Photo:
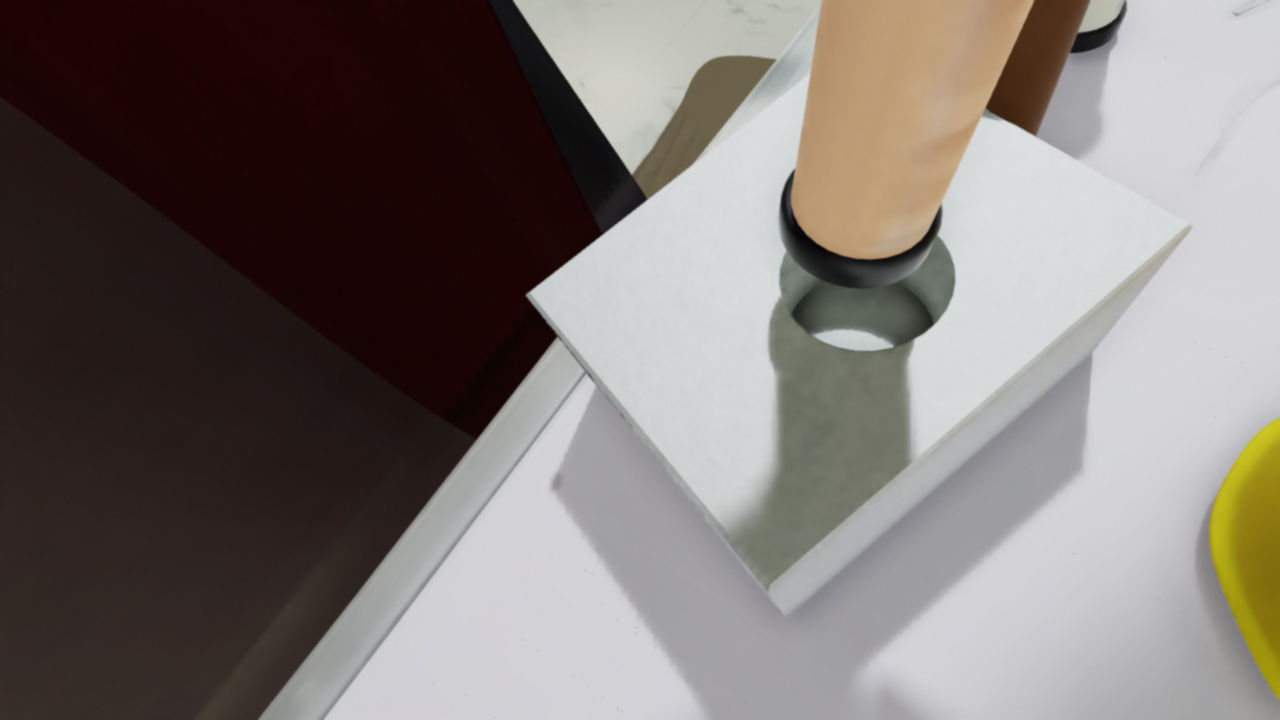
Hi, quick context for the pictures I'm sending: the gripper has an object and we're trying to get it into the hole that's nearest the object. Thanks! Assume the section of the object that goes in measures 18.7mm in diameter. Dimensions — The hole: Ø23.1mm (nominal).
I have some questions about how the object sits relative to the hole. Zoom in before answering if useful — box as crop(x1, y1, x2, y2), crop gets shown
crop(630, 0, 1230, 600)
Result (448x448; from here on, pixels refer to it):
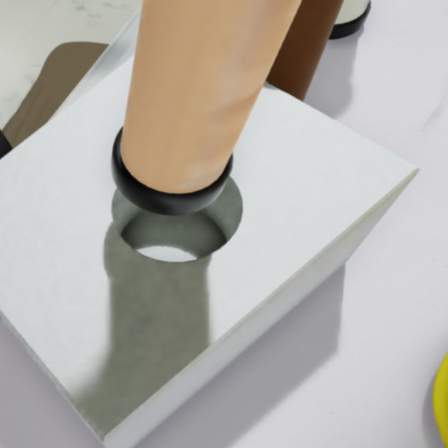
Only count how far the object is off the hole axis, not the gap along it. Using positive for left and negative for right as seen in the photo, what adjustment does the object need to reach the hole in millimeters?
-1.7 mm
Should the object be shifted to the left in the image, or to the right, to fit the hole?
It should be shifted to the right.
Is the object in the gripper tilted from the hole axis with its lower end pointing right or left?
left
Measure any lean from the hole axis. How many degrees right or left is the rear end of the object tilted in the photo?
10° right.
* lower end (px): x=166, y=169
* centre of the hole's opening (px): x=174, y=205
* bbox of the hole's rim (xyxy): [111, 154, 243, 261]
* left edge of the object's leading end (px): x=110, y=163
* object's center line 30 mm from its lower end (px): x=225, y=4
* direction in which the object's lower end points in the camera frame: [0.07, 0.43, 0.90]
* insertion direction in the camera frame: [0.25, 0.42, 0.87]
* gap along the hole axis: 11.5 mm
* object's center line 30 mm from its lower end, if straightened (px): x=175, y=10
